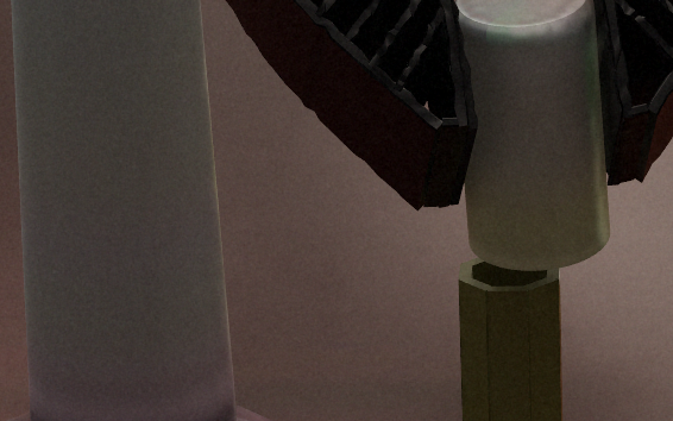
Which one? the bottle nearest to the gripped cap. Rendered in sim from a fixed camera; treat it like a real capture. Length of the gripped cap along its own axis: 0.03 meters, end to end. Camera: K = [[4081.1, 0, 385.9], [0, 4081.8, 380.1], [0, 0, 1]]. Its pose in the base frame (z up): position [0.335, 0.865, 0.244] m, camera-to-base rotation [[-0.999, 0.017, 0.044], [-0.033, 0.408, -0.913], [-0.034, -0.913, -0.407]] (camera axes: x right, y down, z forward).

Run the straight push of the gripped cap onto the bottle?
Not yet. Swing the gripped cap's upper end 2.7° to the right and 6.6° away from the viewer, pivoting on its leading end. Move the gripped cap 3.5 mm to the left. Then push it straight on.
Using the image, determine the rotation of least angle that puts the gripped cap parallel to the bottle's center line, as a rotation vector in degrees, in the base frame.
[7, -3, 0]
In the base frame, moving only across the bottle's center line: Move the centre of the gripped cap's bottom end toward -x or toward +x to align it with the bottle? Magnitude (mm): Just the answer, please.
3.5 mm +x
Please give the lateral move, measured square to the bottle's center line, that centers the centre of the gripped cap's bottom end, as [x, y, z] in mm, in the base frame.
[3.5, 0.3, 0.0]
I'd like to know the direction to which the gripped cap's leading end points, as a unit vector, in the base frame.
[-0.05, -0.12, -0.99]
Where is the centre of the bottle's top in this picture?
(509, 271)
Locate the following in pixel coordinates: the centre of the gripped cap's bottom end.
(539, 236)
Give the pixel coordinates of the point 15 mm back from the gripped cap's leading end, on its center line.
(530, 119)
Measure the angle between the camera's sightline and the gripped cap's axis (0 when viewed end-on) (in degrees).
61.4
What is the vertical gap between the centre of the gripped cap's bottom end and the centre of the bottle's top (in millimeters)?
4.2
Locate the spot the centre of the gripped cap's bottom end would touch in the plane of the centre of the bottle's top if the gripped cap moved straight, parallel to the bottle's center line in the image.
(540, 269)
